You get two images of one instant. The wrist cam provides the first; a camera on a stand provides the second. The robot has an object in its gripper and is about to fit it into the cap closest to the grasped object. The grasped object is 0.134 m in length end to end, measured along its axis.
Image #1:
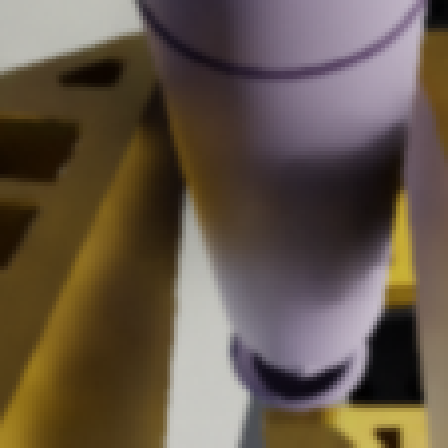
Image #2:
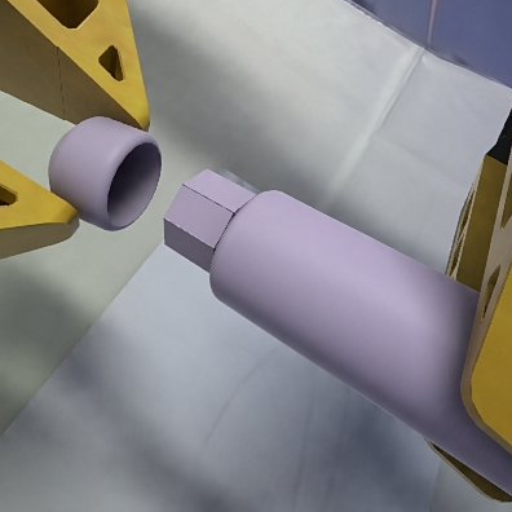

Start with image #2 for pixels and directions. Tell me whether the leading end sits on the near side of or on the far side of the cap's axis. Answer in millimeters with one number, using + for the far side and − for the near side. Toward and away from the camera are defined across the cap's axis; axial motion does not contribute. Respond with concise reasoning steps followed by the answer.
Leading end at [194, 210], cap at [135, 184]
Gap along the axis ≈ 15.5 mm
Pushed straight in, it lands at [124, 181]
Its miss has a component of 11.9 px to the near side
Scale that way ≈ 2.48 px/mm
Offset = 11.9 / 2.48 = 4.8 mm
Answer: -4.8

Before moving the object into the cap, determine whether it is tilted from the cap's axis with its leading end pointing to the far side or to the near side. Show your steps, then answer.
If it were straight, the object would be seen about 70° from end-on
It's seen about 59° from end-on
Its tail end leans 70 - 59 = 11° to the near side, so its leading end points to the far side
Answer: far side

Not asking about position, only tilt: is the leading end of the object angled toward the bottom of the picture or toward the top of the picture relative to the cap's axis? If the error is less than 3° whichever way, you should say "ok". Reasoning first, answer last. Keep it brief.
Leading end at [194, 210]
50 mm back along its center line: [455, 361]
If it were straight, that would be at [461, 320]
The difference has a component of 37.8 px toward the bottom of the picture
At about 6.54 px/mm, that's 37.8 / 6.54 = 5.8 mm
Its tail end leans asin(5.8 / 50) = 7° that way, so its leading end points toward the top of the picture
Answer: up
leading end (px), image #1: [304, 325]
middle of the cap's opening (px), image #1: [293, 347]
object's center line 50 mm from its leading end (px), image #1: [295, 188]
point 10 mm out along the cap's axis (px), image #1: [282, 342]
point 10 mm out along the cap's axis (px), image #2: [178, 202]
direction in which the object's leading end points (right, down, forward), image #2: [-0.81, -0.43, 0.40]
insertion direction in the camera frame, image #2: [-0.91, -0.36, 0.20]
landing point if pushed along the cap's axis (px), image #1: [319, 335]

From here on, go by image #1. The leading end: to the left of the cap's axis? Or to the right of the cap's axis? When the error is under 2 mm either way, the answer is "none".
right

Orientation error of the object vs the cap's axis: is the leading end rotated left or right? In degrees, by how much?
left, 8°

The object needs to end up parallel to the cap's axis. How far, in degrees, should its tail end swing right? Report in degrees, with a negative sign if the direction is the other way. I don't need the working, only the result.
-8
